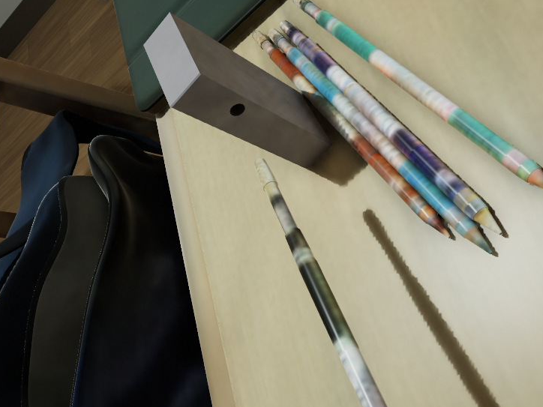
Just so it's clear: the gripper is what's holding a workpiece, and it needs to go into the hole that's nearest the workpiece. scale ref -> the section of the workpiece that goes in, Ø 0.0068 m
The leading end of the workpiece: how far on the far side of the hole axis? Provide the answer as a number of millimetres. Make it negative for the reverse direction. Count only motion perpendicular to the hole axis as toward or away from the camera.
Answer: 7
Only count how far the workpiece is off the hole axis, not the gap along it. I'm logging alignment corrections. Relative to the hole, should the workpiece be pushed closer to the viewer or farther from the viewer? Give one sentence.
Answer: It should be pushed closer to the viewer.
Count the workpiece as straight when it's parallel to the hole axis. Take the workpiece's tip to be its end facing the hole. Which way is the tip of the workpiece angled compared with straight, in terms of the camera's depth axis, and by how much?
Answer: Away from the camera, 3°
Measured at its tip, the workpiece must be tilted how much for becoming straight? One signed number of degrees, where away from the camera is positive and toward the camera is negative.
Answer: -3°
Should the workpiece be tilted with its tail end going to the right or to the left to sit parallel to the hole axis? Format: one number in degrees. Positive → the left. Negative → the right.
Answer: -1
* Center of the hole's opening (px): (237, 109)
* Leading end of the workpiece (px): (259, 162)
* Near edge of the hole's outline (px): (234, 104)
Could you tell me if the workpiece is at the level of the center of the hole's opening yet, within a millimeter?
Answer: No
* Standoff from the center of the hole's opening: 27 mm
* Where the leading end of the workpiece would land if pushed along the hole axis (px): (237, 121)
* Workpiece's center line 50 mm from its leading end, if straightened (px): (305, 251)
